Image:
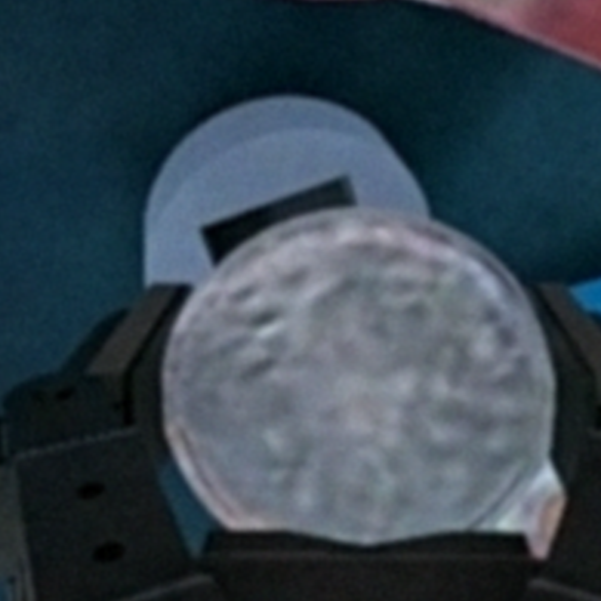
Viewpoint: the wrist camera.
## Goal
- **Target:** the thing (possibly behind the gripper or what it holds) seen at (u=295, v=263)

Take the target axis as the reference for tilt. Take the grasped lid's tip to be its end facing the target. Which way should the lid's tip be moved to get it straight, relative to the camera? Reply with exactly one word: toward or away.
toward

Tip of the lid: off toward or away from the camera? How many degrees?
Away, 10°

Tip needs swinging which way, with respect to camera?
Toward the camera.

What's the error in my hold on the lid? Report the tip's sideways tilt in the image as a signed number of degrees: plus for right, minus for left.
12°

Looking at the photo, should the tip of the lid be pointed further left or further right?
It should be pointed further left.

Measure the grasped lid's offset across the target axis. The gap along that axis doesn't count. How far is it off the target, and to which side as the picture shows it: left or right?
2.8 mm to the right
